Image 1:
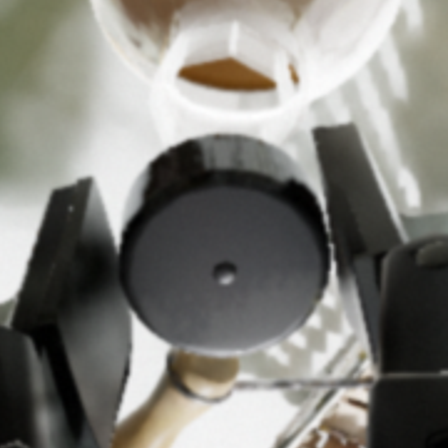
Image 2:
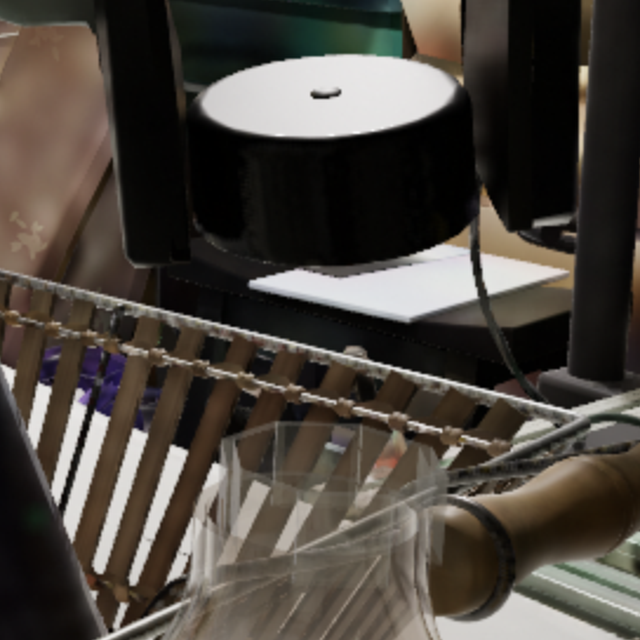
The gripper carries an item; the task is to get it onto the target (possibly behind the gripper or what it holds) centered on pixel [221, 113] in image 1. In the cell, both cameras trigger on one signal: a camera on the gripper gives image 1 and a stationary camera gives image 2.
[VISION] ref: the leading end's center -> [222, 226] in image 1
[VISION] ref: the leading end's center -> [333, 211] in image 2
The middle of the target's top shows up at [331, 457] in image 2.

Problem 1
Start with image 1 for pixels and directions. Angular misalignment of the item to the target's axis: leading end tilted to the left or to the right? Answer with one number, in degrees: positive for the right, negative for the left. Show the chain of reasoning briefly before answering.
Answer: Leading end at [222, 226]
10 mm back along its center line: [222, 261]
If it were straight, that would be at [218, 272]
The difference has a component of 3.8 px to the right
At about 7.23 px/mm, that's 3.8 / 7.23 = 0.5 mm
Its back end leans asin(0.5 / 10) = 3° that way, so its leading end points to the left
Final answer: -3
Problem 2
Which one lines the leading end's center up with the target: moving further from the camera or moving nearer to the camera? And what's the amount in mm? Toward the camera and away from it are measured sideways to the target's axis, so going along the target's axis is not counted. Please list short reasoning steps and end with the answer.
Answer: Image 1: leading end at [222, 226], target at [221, 113]
Image 2: leading end at [333, 211], target at [331, 457]
Let g be the gap along the axis, d the offset away from image 1's camera, and s the offset to the right in image 1
s ≈ 1.8 mm
In image 1 it looks 16.5 mm out along the axis: 0.54 g + 0.84 d - 0.01 s = 16.5
In image 2 it looks 26.1 mm out along the axis: 0.94 g + 0.33 d + 0.06 s = 26.1
Solving: g = 26.8 mm, d = 2.4 mm
Final answer: nearer, 2.4 mm
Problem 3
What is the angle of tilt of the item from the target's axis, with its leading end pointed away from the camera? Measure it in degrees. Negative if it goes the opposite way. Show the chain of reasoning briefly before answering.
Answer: If it were straight, the item would be seen about 39° from end-on
It's seen about 28° from end-on
Its back end leans 39 - 28 = 11° nearer to the camera, so its leading end points further from the camera
Final answer: +11
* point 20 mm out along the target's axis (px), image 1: [214, 184]
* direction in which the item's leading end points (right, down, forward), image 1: [0.03, -0.42, 0.91]
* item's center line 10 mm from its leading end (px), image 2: [329, 123]
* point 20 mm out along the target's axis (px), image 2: [342, 279]
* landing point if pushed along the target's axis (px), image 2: [319, 447]
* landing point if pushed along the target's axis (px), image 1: [231, 126]
